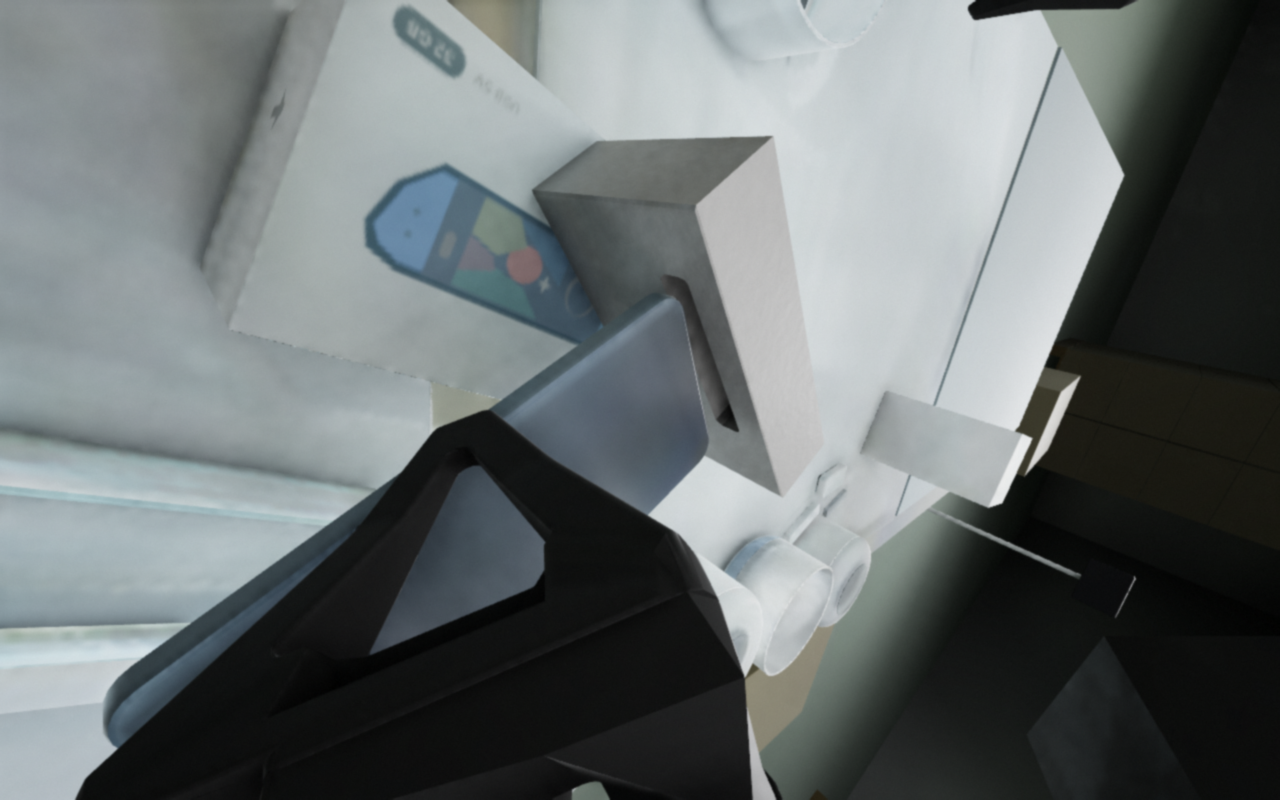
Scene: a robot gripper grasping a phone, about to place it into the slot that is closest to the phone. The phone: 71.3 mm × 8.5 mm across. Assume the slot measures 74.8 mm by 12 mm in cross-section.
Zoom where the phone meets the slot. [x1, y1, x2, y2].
[280, 110, 960, 790]
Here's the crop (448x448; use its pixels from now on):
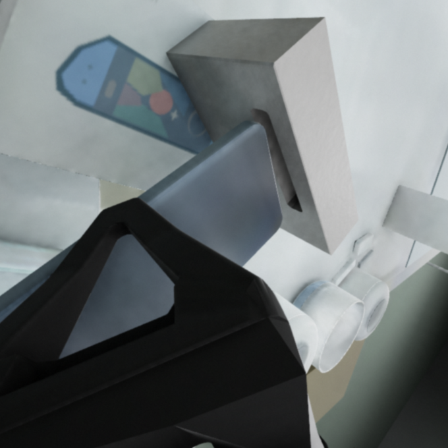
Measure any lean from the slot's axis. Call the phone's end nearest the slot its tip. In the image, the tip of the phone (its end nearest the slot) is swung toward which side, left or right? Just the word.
right
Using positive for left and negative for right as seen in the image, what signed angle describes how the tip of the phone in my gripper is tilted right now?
-5°
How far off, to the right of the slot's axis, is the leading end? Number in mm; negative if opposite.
-0.4
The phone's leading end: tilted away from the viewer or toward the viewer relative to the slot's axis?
away
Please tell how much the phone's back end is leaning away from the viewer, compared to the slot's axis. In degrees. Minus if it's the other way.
-9
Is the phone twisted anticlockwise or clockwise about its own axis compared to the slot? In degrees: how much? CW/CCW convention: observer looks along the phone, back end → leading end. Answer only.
clockwise, 1 degree
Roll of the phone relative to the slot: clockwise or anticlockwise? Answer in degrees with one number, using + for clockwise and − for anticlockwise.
1
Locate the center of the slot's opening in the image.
(279, 166)
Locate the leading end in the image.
(270, 174)
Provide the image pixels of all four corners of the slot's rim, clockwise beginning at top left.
(248, 107), (267, 111), (303, 213), (287, 206)
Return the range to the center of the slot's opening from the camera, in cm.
17.6 cm
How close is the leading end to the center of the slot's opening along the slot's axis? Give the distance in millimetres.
6.8 mm
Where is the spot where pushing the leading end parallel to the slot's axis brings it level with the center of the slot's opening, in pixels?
(278, 166)
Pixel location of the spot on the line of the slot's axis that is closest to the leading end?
(271, 175)
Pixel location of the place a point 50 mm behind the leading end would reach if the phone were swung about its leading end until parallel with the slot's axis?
(205, 244)
